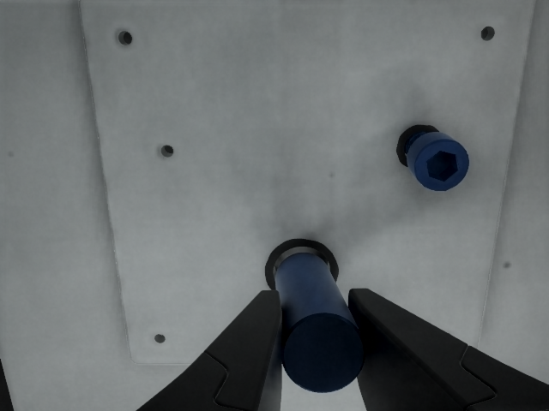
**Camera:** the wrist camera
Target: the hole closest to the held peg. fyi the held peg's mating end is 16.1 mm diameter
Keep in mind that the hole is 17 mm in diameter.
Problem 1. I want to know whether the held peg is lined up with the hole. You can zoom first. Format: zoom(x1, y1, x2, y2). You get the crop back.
zoom(160, 181, 390, 411)
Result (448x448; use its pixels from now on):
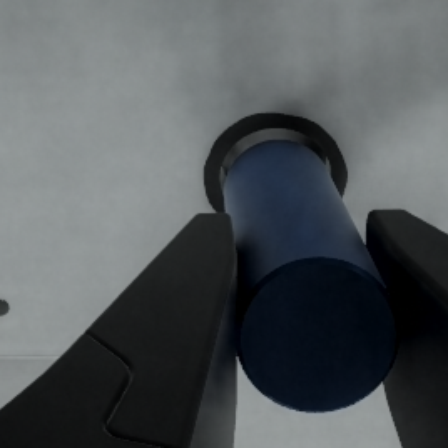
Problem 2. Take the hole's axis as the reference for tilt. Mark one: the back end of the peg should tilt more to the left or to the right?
left
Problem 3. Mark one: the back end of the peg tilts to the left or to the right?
right
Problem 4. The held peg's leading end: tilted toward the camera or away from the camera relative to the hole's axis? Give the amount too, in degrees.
Away, 13°
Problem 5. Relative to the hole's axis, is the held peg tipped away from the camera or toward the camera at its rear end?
Toward
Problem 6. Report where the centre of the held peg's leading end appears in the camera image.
(277, 190)
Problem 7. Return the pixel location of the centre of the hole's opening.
(275, 178)
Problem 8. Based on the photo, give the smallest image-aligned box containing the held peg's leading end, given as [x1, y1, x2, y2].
[223, 138, 331, 242]
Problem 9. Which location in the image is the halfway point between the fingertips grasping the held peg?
(286, 255)
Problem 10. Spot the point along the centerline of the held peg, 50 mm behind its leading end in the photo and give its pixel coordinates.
(318, 336)
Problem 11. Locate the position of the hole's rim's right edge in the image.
(332, 174)
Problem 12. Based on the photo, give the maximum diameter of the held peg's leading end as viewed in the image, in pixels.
108 px
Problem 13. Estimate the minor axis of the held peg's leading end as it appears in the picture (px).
103 px
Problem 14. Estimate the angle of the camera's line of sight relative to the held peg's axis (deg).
17°
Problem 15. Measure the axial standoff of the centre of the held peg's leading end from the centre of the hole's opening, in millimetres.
4.0 mm
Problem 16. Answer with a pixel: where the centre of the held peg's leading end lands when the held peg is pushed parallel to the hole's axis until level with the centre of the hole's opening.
(276, 177)
